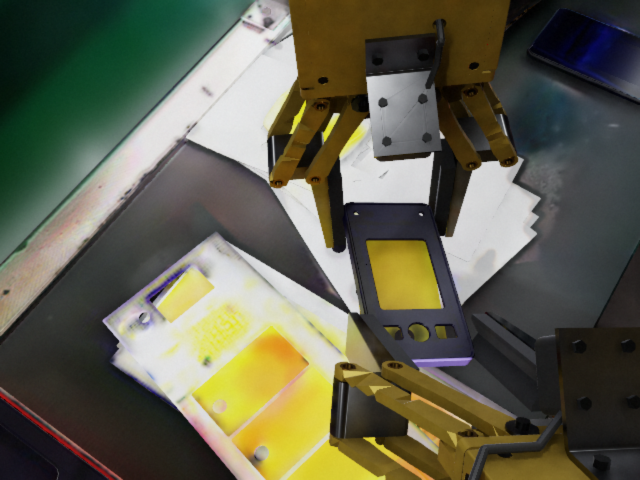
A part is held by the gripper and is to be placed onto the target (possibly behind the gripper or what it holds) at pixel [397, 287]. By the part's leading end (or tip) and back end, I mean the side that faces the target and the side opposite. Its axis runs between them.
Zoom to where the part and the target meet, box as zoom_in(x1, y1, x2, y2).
zoom_in(220, 60, 590, 430)
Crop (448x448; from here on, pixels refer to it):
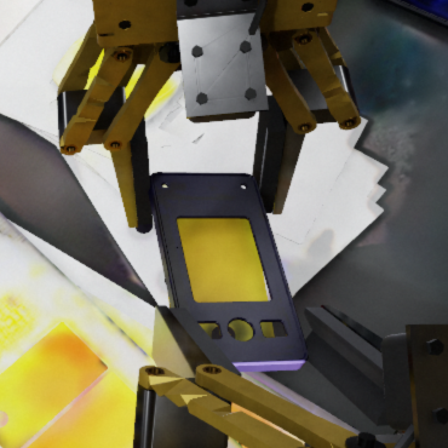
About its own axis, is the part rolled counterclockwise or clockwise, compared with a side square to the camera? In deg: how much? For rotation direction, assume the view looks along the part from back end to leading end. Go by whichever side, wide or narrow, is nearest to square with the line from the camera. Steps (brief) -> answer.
Across its leading end, its midline runs from [162, 269] to [276, 268]
Square to the camera, that would run from [165, 245] to [276, 292]
So it's rolled about 30° counterclockwise
=> 30° counterclockwise
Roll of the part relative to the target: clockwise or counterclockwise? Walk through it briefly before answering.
Across its leading end, its midline runs from [162, 269] to [276, 268]
Matched to the target, that would run from [162, 266] to [277, 270]
So it's rolled about 3° counterclockwise
=> Counterclockwise
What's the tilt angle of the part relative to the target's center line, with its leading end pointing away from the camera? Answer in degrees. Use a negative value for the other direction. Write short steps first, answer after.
Leading end at [220, 268]
10 mm back along its center line: [226, 254]
If it were straight, that would be at [221, 258]
The difference has a component of 3.8 px farther from the camera
At about 2.05 px/mm, that's 3.8 / 2.05 = 1.9 mm
Its back end leans asin(1.9 / 10) = 11° that way, so its leading end points closer to the camera
=> -11
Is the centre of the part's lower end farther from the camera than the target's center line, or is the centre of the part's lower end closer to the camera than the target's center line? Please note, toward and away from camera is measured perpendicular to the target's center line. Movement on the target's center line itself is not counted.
Closer
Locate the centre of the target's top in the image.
[214, 276]
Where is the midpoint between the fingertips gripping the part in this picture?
[240, 328]
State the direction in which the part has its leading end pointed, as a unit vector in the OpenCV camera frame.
[-0.17, 0.64, 0.75]
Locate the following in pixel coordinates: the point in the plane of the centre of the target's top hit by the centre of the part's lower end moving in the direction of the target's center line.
[219, 290]
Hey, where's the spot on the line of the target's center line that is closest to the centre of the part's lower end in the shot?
[215, 254]
